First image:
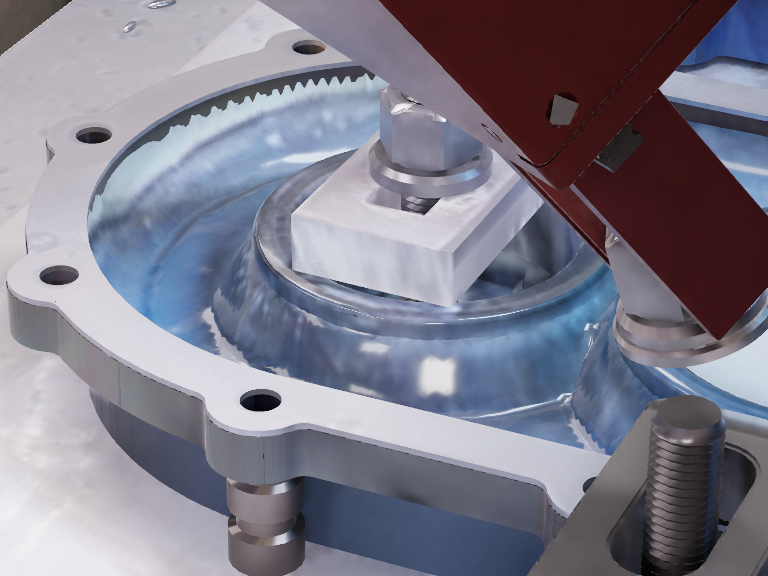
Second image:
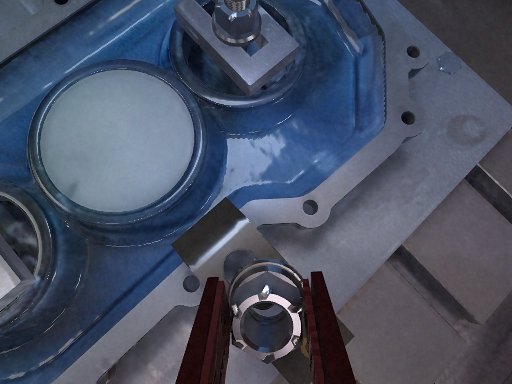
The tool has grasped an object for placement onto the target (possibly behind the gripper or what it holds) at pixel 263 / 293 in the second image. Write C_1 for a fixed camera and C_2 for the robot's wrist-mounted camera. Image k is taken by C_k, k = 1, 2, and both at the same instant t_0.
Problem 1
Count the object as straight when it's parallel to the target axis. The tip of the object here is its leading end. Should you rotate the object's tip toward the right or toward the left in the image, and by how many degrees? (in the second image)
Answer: Toward the left, 7°
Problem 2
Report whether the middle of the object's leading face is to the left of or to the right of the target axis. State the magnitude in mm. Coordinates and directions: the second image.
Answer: Right, 0.1 mm
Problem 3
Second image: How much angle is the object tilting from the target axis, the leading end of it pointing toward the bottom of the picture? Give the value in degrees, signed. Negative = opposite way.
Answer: -16
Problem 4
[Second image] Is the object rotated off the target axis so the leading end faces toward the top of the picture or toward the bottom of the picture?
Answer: Up
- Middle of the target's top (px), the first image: [689, 412]
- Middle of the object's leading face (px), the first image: [696, 319]
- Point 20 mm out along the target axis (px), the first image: [695, 324]
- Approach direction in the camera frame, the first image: [-0.01, 0.86, 0.51]
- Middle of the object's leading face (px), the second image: [268, 297]
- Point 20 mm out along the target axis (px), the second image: [267, 298]
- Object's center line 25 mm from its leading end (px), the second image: [266, 326]
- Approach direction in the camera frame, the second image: [-0.06, 0.20, 0.98]
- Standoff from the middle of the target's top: 21.2 mm
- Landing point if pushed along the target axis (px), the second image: [263, 293]
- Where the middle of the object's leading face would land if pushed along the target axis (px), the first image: [689, 412]
